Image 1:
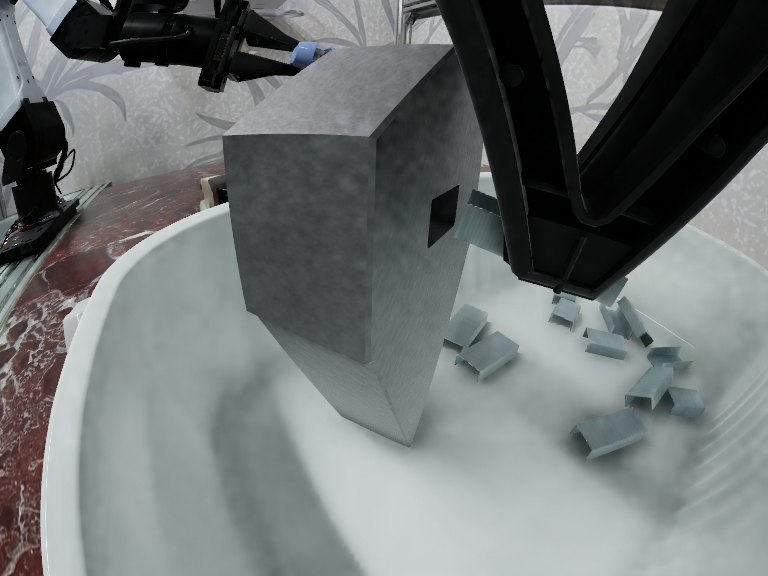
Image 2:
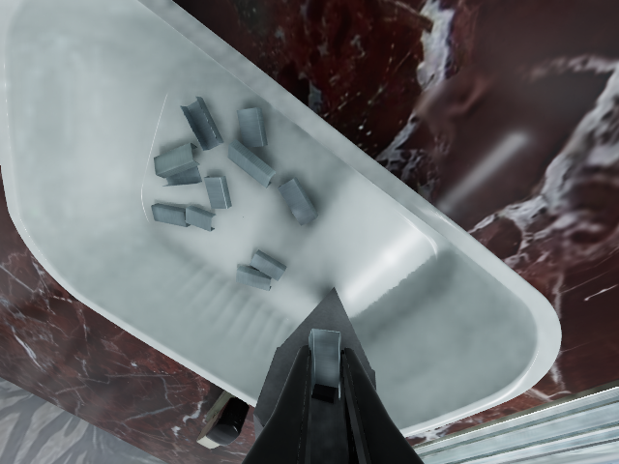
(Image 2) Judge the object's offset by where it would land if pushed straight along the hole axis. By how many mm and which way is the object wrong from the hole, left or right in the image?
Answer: 3.0 mm right

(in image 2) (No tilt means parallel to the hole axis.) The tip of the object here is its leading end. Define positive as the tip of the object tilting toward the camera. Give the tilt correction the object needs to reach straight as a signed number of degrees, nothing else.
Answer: -13

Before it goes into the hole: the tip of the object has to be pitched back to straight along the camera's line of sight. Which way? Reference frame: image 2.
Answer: Away from the lens

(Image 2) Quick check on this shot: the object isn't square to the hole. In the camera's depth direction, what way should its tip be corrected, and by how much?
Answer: Away from the camera, 13°

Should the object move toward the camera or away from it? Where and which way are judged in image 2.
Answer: away

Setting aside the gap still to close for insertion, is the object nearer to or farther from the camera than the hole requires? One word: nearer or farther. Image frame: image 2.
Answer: nearer

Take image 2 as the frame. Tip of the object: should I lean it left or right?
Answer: Left.

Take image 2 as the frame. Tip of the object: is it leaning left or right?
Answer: Right.
